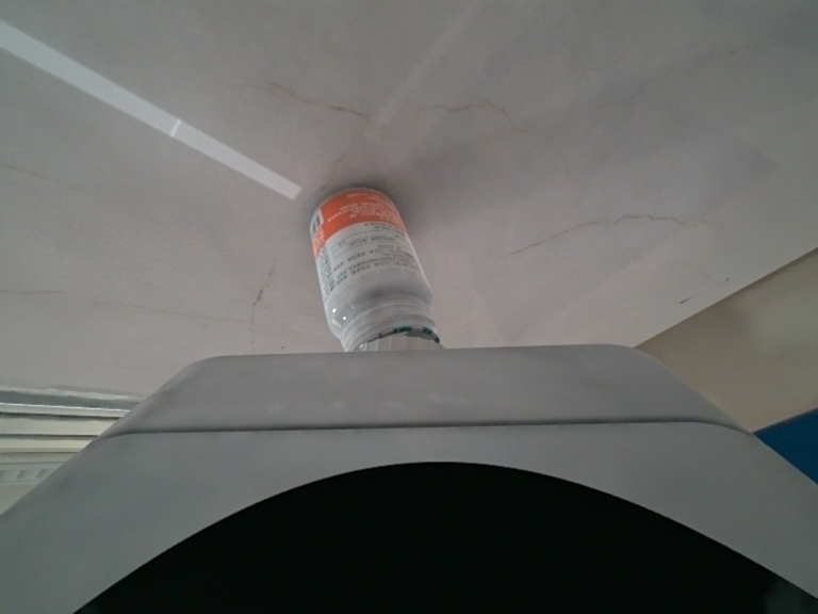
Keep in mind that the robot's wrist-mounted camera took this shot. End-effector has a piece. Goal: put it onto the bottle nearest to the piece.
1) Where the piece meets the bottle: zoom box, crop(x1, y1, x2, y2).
crop(270, 260, 490, 480)
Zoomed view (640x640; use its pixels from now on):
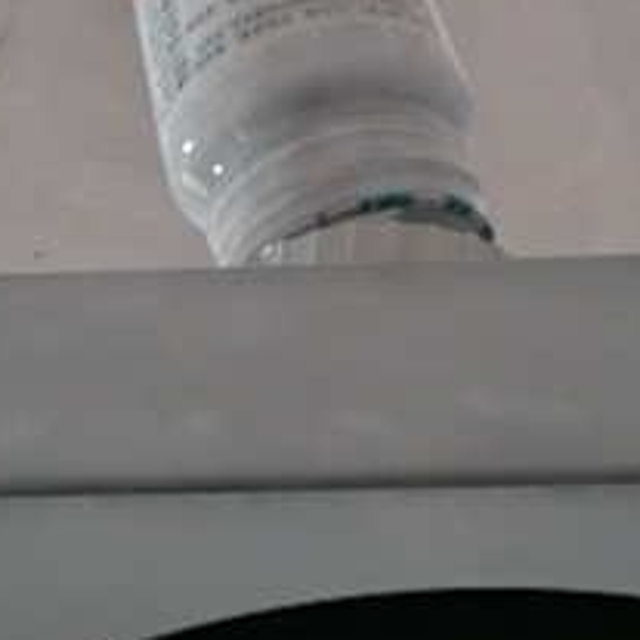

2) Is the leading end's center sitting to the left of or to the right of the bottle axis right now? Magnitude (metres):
0.001 m right

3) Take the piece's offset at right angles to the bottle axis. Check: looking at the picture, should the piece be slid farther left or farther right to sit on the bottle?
Farther left

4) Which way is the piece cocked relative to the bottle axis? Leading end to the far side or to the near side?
far side

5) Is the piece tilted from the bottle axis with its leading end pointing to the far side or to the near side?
far side

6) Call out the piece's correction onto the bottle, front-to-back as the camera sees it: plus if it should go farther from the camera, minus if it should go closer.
+1 mm

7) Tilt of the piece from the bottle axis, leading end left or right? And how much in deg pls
15° right

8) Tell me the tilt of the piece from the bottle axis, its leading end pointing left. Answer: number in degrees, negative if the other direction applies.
-15

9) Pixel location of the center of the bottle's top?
[366, 281]

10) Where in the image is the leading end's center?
[388, 330]

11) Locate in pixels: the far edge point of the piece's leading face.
[407, 418]

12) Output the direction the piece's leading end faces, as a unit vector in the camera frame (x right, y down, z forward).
[0.01, -0.71, 0.70]

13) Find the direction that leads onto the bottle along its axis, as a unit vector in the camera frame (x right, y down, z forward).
[-0.28, -0.78, 0.57]

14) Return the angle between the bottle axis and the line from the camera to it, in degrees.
62

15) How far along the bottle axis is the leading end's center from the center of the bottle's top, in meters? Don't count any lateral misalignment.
0.008 m

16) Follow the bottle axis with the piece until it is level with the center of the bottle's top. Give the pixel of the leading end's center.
[371, 274]
